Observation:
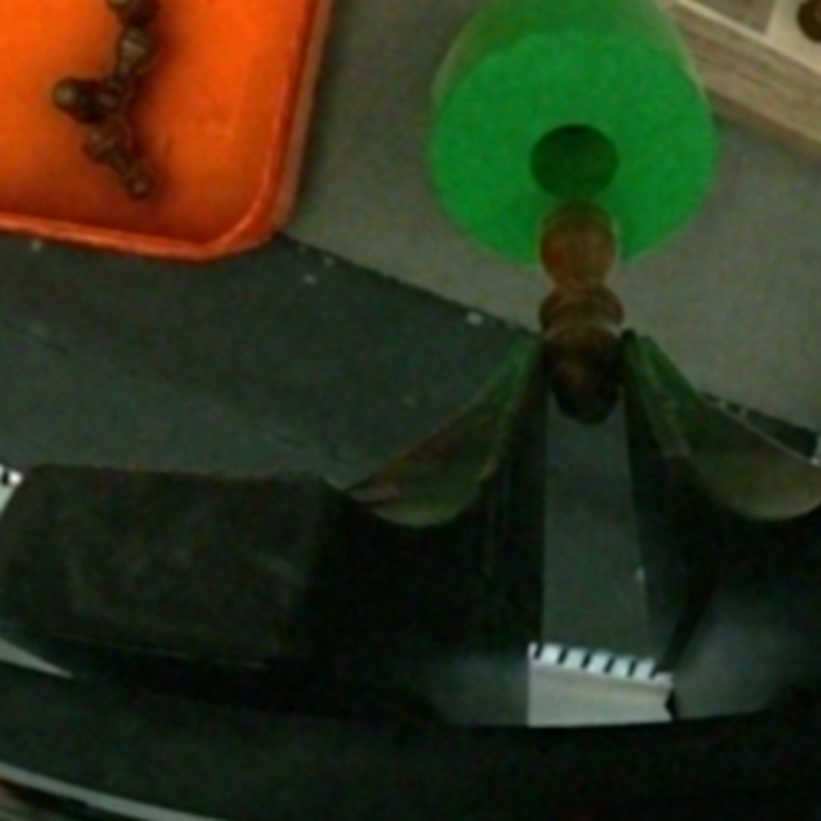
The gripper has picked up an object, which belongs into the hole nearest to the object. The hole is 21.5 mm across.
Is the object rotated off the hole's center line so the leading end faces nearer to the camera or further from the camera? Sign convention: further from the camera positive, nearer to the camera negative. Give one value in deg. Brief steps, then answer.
Leading end at (577, 231)
50 mm back along its center line: (585, 389)
If it were straight, that would be at (589, 402)
The difference has a component of 12.9 px nearer to the camera
At about 3.44 px/mm, that's 12.9 / 3.44 = 3.8 mm
Its tail end leans asin(3.8 / 50) = 4° that way, so its leading end points further from the camera
So: 4
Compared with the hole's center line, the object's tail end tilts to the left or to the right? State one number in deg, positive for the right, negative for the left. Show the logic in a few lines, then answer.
Leading end at (577, 231)
50 mm back along its center line: (585, 389)
If it were straight, that would be at (589, 402)
The difference has a component of 3.2 px to the left
At about 5.52 px/mm, that's 3.2 / 5.52 = 0.6 mm
Its tail end leans asin(0.6 / 50) = 1° that way, so its leading end points to the right
So: -1
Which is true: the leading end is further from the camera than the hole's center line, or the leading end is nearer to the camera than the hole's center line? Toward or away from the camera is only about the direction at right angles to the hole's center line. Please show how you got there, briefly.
Leading end at (577, 231), hole at (574, 162)
Gap along the axis ≈ 15.2 mm
Pushed straight in, it lands at (575, 192)
Its miss has a component of 29.4 px further from the camera
Scale that way ≈ 3.38 px/mm
Offset = 29.4 / 3.38 = 8.7 mm
So: further
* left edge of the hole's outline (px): (529, 165)
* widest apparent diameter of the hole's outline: 90 px
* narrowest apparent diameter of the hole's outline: 74 px
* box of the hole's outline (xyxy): [529, 124, 618, 198]
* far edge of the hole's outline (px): (576, 199)
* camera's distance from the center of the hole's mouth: 18.4 cm
